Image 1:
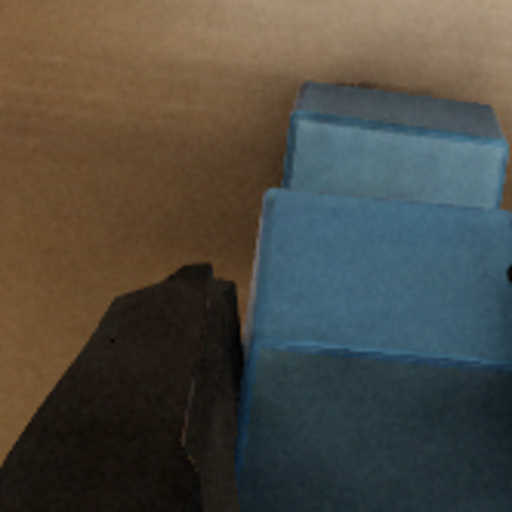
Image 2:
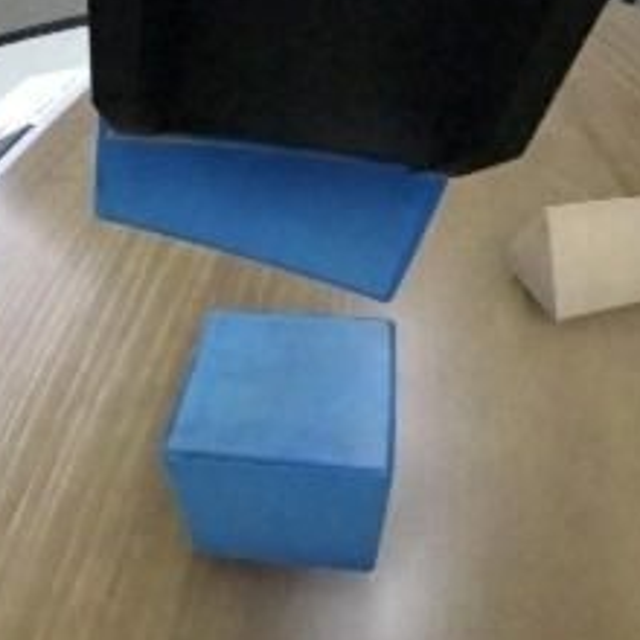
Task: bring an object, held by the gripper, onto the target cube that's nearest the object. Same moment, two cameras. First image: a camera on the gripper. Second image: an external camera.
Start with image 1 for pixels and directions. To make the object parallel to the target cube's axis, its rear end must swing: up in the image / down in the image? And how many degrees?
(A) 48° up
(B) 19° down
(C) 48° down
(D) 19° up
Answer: D
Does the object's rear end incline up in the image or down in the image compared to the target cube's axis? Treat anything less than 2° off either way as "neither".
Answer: Down
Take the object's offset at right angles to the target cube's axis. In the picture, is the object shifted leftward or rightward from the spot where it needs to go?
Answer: It's shifted leftward.
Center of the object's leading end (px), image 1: [374, 299]
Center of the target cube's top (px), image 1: [387, 236]
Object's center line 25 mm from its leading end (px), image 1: [377, 447]
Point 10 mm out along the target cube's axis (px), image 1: [387, 255]
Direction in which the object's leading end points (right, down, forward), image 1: [-0.03, -0.37, 0.93]
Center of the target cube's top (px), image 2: [287, 378]
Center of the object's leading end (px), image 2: [263, 188]
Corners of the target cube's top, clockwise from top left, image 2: [205, 306], [397, 313], [395, 476], [155, 456]
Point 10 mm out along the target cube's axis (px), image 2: [282, 324]
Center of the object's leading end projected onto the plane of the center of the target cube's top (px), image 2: [285, 386]
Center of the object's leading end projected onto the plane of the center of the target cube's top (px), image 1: [375, 234]
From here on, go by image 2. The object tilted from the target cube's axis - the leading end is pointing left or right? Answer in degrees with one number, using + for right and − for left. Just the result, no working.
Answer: -19
